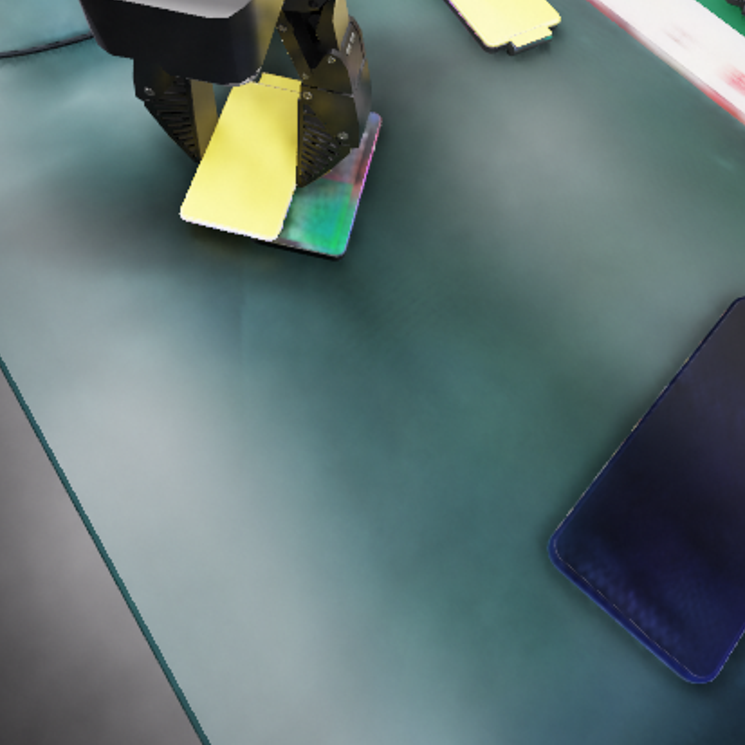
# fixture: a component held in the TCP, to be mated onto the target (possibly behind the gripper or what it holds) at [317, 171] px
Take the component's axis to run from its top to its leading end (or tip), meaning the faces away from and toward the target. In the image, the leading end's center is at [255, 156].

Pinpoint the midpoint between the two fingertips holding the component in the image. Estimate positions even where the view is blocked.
[256, 157]
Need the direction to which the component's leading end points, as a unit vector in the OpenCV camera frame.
[-0.03, 0.52, 0.85]
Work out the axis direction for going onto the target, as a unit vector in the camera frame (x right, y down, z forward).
[0.00, 0.52, 0.85]
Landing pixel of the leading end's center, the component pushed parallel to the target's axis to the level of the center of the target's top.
[255, 163]
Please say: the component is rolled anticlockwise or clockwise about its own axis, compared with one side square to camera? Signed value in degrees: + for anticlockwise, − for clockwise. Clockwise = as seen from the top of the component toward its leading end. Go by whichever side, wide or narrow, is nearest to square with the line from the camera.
-19
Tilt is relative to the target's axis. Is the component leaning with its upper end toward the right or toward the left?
Its upper end is leaning toward the right.
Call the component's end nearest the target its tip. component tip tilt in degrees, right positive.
-2
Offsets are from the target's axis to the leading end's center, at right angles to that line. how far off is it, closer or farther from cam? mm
farther, 7 mm
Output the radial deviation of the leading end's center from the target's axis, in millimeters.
33 mm
